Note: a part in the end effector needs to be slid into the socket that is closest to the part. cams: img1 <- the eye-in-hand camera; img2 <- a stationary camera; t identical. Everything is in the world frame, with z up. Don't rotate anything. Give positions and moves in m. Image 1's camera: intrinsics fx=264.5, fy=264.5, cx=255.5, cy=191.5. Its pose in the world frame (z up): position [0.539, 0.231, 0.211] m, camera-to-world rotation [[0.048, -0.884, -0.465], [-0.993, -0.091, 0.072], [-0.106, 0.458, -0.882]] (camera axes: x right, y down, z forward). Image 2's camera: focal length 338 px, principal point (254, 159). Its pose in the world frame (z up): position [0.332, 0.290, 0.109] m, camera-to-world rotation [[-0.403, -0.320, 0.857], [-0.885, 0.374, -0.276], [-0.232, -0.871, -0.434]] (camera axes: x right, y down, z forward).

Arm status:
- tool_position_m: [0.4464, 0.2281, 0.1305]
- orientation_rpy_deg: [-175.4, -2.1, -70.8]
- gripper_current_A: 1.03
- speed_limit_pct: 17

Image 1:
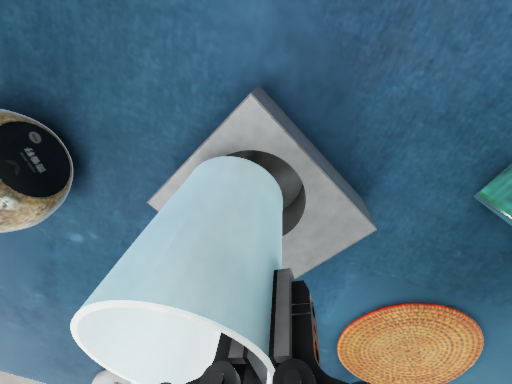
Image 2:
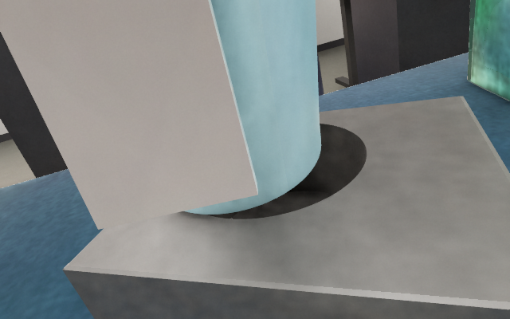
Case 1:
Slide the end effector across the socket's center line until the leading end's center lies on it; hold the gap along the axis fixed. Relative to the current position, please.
[-0.0036, -0.0119, 0.0000]
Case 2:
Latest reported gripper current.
1.03 A
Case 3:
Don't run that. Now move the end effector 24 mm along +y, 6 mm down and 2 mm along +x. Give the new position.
[0.4484, 0.2521, 0.1245]
